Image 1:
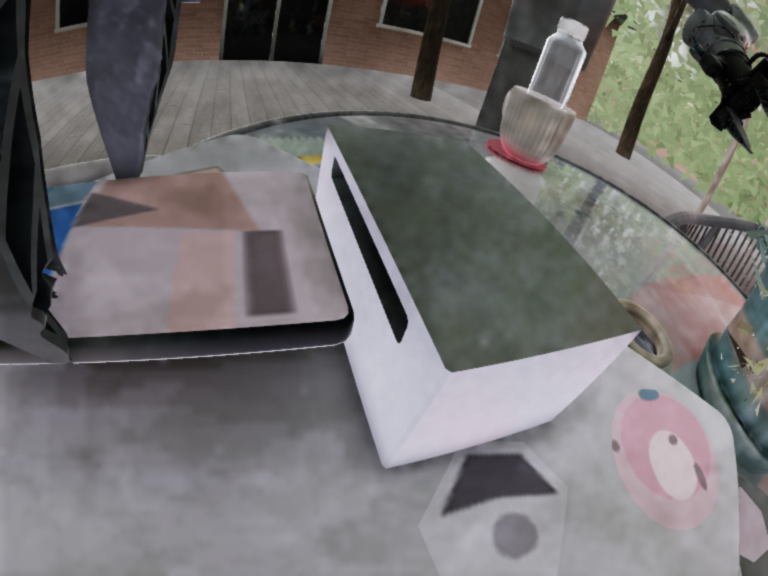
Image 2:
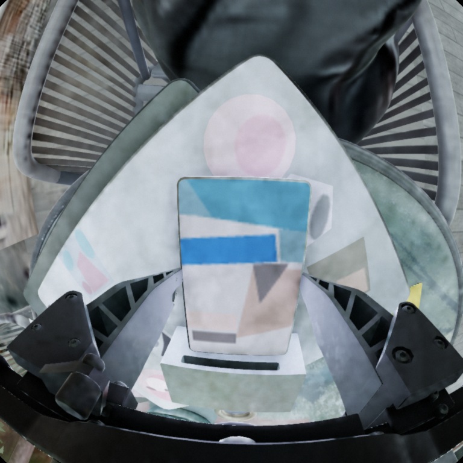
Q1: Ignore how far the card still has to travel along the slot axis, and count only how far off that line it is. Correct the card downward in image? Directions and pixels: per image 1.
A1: No

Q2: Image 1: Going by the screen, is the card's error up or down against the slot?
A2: The error is down on the screen.

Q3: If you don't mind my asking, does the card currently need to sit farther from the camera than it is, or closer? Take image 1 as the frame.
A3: closer

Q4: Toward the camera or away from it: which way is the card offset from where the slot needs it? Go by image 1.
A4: Away

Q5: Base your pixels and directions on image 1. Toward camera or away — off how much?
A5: 7.3 mm away from the camera.
